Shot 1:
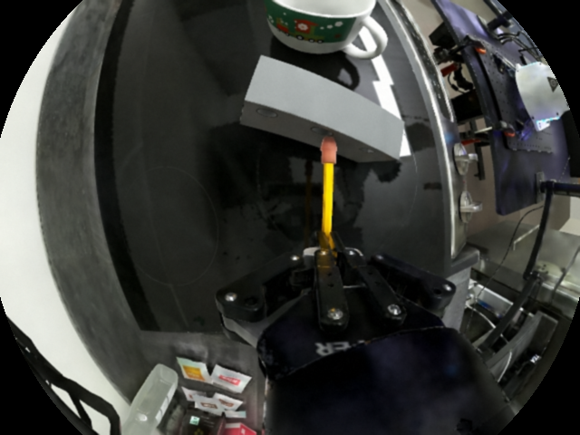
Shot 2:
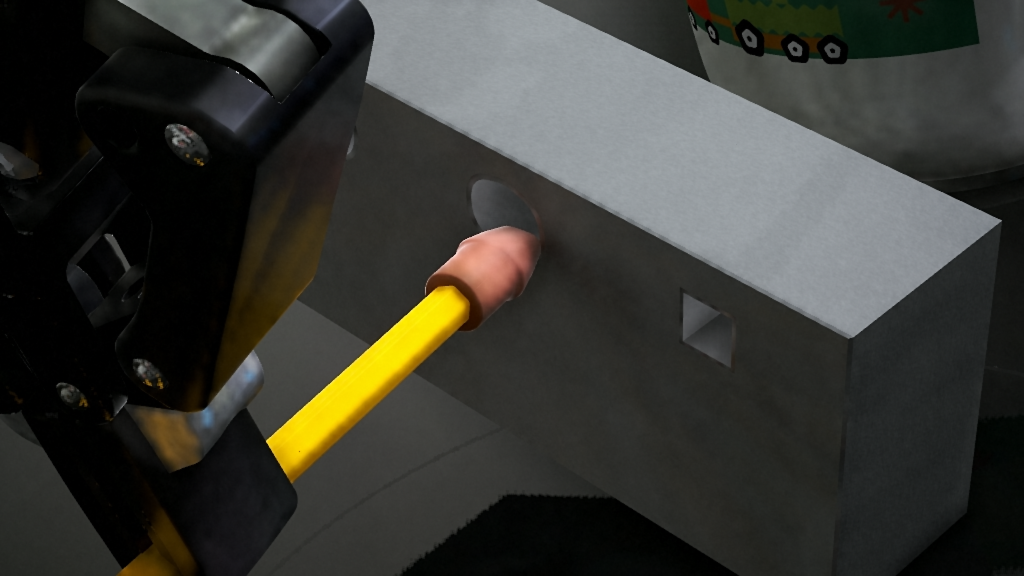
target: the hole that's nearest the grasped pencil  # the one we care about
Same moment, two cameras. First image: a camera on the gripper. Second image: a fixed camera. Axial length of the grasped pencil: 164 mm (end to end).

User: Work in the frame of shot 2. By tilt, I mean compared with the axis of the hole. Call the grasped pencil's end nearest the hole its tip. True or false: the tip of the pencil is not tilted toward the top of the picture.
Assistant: False
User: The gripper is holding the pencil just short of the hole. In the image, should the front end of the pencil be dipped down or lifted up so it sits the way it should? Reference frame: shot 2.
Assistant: down
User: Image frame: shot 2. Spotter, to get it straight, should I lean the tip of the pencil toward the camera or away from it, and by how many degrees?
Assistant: Toward the camera, 11°
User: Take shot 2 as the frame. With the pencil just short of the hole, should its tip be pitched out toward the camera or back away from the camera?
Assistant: Out toward the camera
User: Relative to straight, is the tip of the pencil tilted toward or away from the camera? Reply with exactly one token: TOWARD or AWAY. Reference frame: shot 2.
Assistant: AWAY
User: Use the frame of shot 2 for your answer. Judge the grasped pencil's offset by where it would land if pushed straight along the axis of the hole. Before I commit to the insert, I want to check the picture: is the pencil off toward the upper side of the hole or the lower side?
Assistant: It's off toward the lower side in the picture.
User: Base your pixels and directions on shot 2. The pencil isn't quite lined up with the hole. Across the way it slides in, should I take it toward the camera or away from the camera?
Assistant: away
